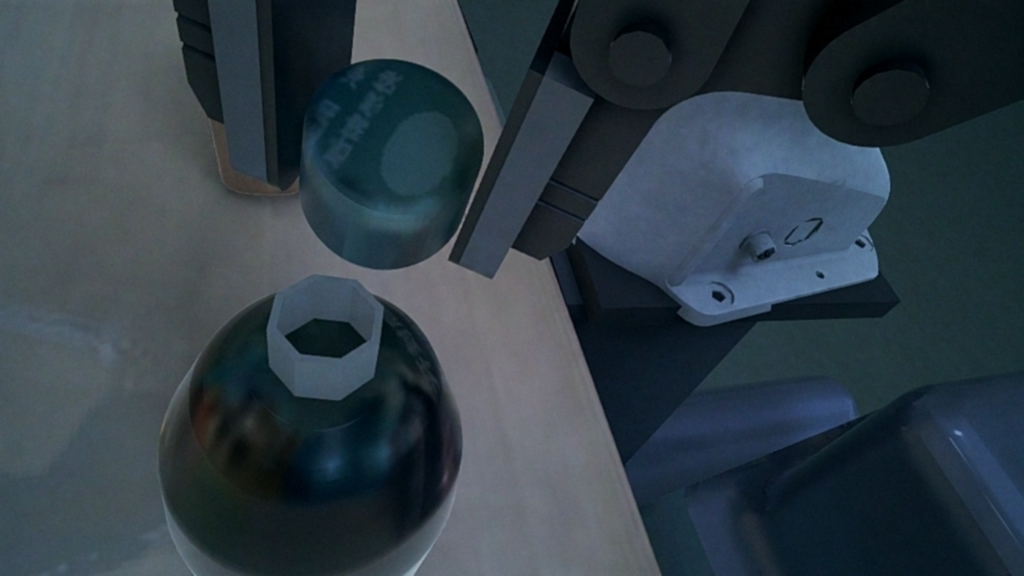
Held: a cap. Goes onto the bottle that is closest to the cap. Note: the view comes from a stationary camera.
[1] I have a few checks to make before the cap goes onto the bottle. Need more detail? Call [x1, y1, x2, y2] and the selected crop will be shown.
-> [140, 0, 560, 420]
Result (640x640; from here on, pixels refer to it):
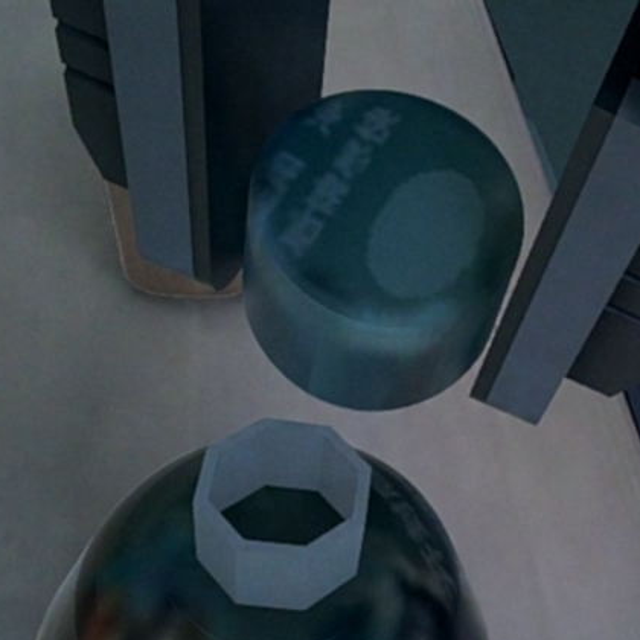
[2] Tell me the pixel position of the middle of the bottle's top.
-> (285, 484)
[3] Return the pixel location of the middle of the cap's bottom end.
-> (373, 298)
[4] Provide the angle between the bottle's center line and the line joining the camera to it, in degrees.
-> 35 degrees
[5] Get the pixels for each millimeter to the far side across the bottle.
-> 7.3
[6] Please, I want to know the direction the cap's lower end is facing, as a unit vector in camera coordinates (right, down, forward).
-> [-0.27, 0.39, 0.88]
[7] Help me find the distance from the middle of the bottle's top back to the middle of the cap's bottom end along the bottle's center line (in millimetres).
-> 28.1 mm
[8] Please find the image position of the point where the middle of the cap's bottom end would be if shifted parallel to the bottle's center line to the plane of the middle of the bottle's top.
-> (349, 472)
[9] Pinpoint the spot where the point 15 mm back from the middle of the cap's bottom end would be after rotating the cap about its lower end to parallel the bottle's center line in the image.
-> (390, 168)
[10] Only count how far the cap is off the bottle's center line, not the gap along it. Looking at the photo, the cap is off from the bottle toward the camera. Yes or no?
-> No
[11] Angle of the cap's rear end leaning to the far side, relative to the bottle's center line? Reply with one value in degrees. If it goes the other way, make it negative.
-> -15
